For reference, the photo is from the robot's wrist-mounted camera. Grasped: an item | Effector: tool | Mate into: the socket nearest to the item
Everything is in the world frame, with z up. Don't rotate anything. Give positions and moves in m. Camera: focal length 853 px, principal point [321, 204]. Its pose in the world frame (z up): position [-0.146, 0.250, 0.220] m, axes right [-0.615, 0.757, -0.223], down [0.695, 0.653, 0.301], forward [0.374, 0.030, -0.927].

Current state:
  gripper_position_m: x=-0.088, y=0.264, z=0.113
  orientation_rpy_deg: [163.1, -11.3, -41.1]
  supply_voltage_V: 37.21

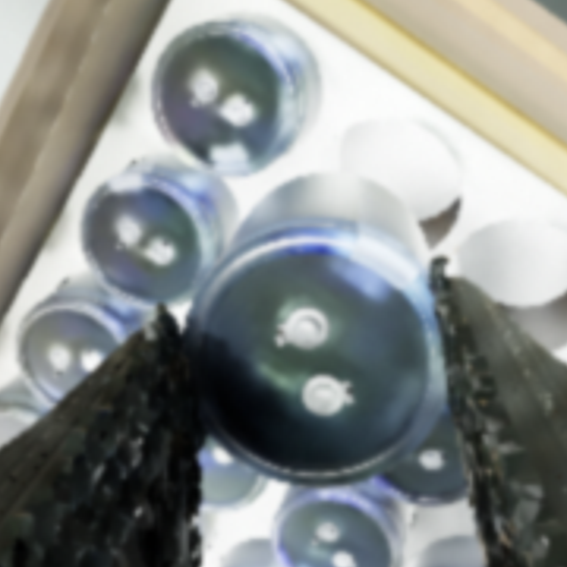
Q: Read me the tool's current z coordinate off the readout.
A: 0.113
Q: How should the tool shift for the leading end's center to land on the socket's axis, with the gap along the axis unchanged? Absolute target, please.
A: x=-0.086, y=0.267, z=0.113
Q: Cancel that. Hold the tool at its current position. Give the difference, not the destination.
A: x=0.000, y=0.000, z=0.000
